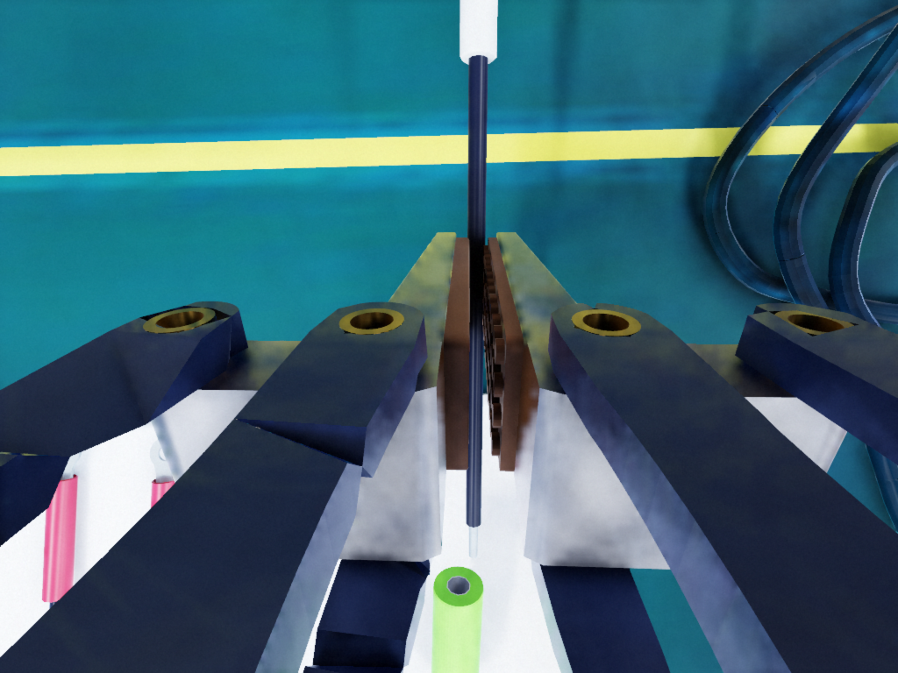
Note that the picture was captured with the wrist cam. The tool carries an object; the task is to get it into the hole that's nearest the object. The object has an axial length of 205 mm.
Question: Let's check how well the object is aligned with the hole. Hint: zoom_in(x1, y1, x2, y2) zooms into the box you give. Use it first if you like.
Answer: zoom_in(360, 450, 530, 620)
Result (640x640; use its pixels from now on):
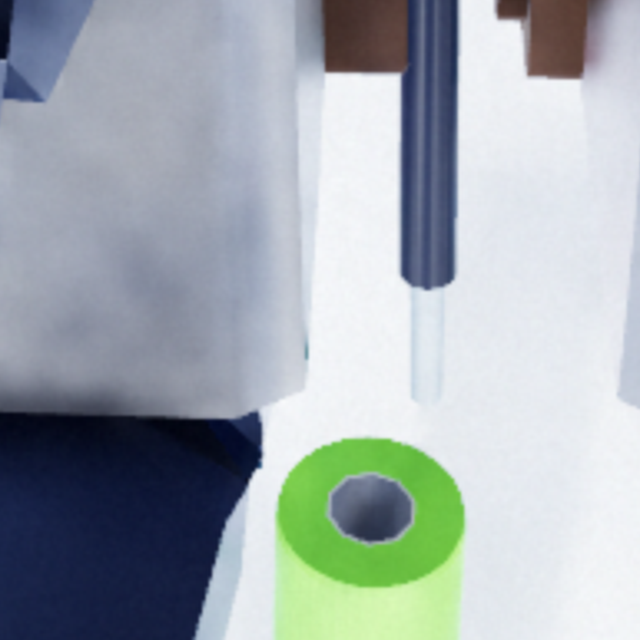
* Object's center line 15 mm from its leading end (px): [428, 207]
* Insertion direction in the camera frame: [-0.03, 0.97, 0.24]
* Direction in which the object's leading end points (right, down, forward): [0.00, 0.98, 0.22]
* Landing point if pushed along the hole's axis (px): [421, 490]
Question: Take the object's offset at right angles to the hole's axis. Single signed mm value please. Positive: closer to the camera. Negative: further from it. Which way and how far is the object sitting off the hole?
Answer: -2.0
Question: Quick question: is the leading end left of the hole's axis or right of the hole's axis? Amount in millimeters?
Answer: 3.5 mm right
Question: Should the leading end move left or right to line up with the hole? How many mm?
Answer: 3.5 mm left
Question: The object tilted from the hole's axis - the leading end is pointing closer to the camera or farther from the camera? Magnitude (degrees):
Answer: 0.8 deg closer
